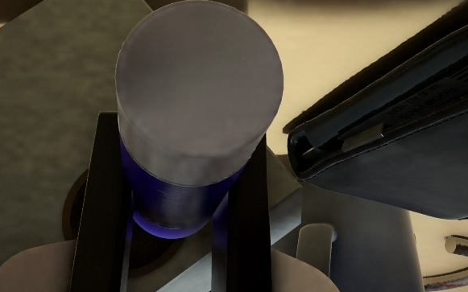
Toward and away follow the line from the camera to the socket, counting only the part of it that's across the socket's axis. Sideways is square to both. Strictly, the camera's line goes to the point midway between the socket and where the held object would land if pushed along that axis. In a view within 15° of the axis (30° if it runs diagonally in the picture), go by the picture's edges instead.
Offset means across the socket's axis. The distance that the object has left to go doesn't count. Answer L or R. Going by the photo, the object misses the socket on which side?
R

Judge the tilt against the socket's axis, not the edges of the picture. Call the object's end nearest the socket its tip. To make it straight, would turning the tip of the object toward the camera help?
Yes

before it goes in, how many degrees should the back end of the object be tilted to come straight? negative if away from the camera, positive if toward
-13°

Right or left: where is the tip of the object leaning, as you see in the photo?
left

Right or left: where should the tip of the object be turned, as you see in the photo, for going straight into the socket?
right
